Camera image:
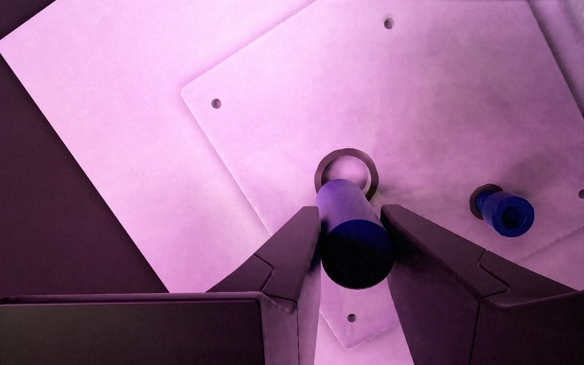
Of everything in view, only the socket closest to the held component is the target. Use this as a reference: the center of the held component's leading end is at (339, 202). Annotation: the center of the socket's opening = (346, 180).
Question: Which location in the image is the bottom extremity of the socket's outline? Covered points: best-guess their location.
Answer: (345, 204)

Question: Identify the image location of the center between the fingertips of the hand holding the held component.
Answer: (343, 225)

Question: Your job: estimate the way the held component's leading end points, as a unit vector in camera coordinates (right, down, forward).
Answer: [0.02, -0.19, 0.98]

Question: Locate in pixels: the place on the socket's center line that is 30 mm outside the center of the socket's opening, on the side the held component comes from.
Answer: (356, 201)

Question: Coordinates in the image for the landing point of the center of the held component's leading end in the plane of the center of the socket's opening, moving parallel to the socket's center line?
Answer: (338, 197)

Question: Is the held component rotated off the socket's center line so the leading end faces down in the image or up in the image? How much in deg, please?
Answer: 0.6 degrees down

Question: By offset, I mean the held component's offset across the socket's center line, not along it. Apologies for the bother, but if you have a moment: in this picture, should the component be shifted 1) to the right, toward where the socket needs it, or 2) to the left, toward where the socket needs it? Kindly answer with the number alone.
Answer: 1

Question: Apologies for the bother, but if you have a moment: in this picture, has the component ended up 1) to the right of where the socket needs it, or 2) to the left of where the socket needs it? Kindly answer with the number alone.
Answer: 2

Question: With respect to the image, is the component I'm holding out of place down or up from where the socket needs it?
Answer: down

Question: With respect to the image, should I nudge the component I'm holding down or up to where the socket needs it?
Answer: up
